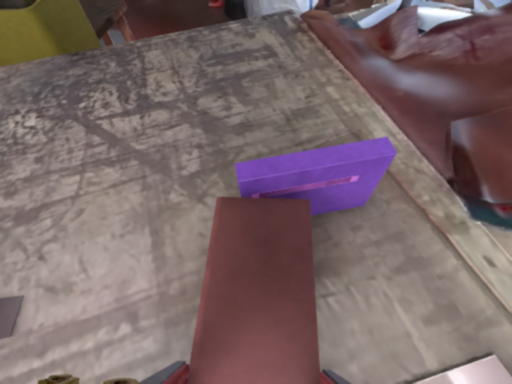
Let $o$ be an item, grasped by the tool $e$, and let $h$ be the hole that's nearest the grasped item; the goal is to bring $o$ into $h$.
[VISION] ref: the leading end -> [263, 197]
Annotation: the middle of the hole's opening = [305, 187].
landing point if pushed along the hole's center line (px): [261, 190]
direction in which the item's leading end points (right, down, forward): [0.06, -0.84, 0.53]
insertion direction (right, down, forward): [-0.17, -0.84, 0.52]
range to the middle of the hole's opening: 20.7 cm
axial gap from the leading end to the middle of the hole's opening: 6.7 mm

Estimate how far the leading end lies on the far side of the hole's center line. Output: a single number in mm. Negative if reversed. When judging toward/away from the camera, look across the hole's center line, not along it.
-13.1

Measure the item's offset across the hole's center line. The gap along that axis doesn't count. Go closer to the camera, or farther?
Farther.

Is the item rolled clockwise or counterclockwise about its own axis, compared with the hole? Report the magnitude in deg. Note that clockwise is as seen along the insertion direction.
3 deg clockwise

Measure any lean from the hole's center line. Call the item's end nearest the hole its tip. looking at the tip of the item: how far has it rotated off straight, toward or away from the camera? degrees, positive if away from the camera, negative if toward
+3°

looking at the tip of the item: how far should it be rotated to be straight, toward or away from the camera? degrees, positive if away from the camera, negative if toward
-3°
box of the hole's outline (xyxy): [259, 176, 351, 197]

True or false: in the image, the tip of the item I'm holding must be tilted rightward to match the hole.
False
